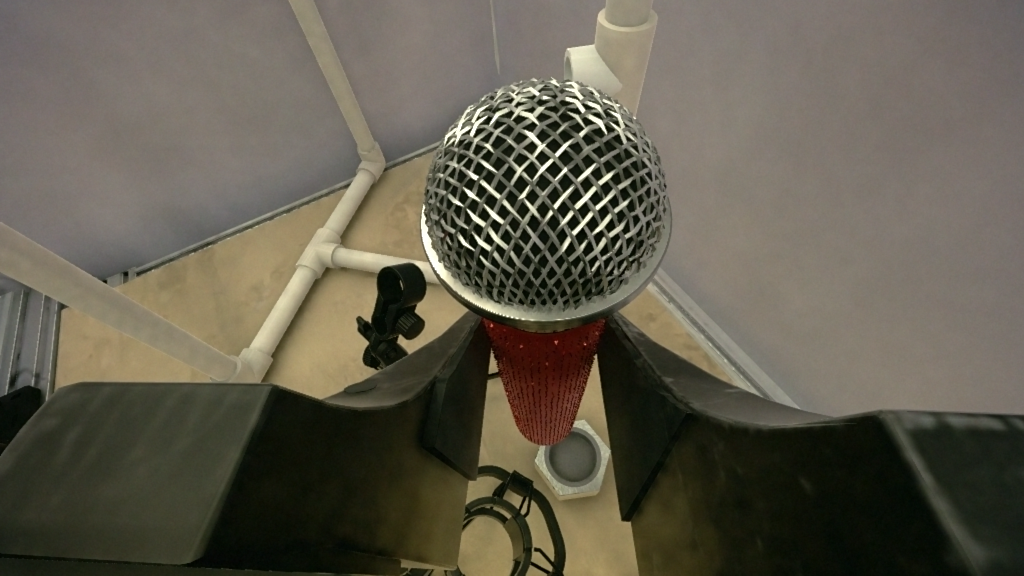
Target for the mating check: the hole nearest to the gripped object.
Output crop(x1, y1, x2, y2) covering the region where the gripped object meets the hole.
crop(450, 280, 730, 560)
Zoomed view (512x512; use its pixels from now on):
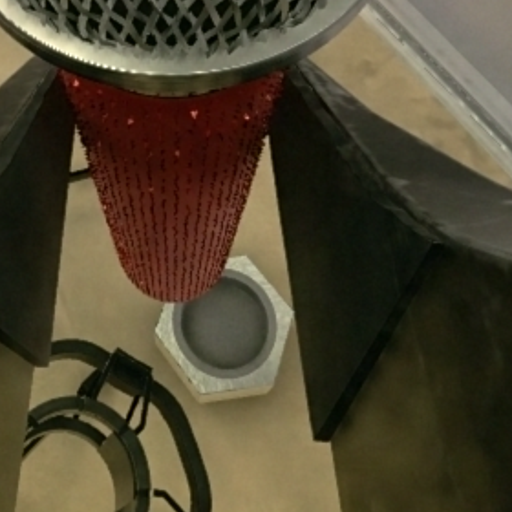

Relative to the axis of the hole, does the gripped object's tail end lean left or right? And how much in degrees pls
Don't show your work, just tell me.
0 deg

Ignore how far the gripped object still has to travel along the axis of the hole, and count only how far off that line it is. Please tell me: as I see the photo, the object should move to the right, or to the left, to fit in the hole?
To the right

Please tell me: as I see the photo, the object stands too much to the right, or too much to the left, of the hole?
Too much to the left

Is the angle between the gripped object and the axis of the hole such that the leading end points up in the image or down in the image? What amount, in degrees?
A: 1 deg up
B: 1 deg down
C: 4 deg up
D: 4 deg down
C
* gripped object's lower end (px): (172, 247)
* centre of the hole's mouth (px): (224, 321)
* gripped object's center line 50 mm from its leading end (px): (172, 212)
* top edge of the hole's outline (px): (220, 276)
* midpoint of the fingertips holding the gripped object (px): (171, 37)
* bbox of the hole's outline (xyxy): [180, 276, 268, 369]
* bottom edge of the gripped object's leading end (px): (174, 303)
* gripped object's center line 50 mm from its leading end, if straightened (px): (170, 202)
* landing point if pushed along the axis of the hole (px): (175, 320)
